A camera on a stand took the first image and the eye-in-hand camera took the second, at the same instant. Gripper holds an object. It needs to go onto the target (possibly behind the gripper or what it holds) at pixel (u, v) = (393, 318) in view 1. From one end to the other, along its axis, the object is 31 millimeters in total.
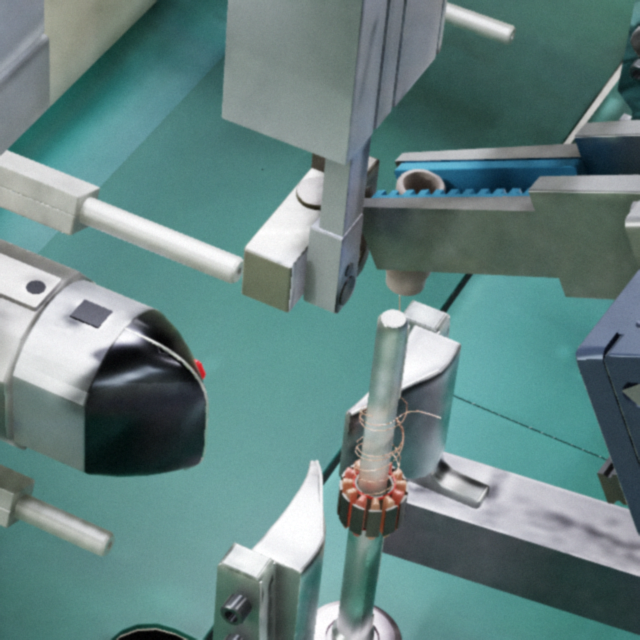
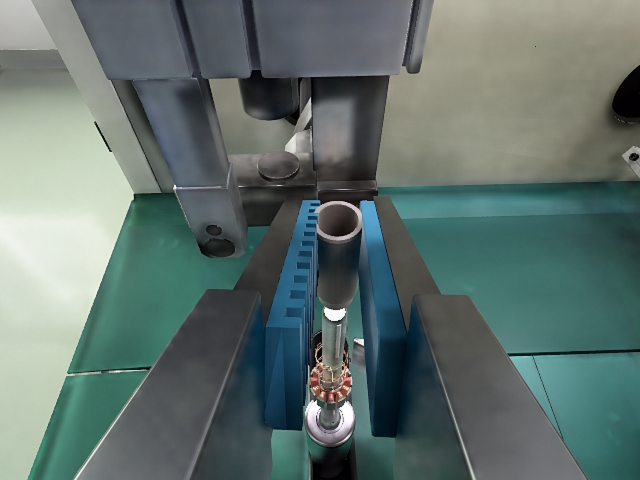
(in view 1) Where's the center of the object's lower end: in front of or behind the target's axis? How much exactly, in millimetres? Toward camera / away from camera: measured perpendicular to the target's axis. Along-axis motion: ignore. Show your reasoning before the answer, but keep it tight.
View 1: leading end at (405, 282), target at (393, 318)
View 2: leading end at (335, 294), target at (334, 310)
Let g be the gap along the axis, d the offset away from view 1's camera, and s the offset to the right in view 1
s ≈ 1.6 mm
In view 1 it looks 8.6 mm out along the axis: 0.73 g + 0.68 d = 8.6
In view 2 it looks 0.1 mm across the axis (right is positive): 0.9 d + 0.44 s = 0.1
Solving: g = 12.4 mm, d = -0.7 mm
=> 0.7 mm in front
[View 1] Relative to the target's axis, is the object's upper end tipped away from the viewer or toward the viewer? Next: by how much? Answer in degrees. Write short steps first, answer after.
Leading end at (405, 282)
30 mm back along its center line: (421, 186)
If it were straight, that would be at (418, 183)
The difference has a component of 2.2 px toward the viewer
At about 2.88 px/mm, that's 2.2 / 2.88 = 0.8 mm
Its upper end leans asin(0.8 / 30) = 2° that way, so its leading end points away from the viewer
=> 2° toward
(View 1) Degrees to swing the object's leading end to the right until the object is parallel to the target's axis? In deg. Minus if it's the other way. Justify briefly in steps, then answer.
Leading end at (405, 282)
30 mm back along its center line: (421, 186)
If it were straight, that would be at (418, 183)
The difference has a component of 3.1 px to the right
At about 4.49 px/mm, that's 3.1 / 4.49 = 0.7 mm
Its upper end leans asin(0.7 / 30) = 1° that way, so its leading end points to the left
=> 1
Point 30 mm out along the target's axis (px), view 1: (405, 222)
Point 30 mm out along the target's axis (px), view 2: (337, 248)
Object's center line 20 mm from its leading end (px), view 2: (336, 250)
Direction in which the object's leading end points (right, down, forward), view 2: [0.02, 0.60, 0.80]
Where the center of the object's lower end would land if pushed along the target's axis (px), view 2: (334, 316)
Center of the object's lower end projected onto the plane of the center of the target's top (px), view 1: (400, 321)
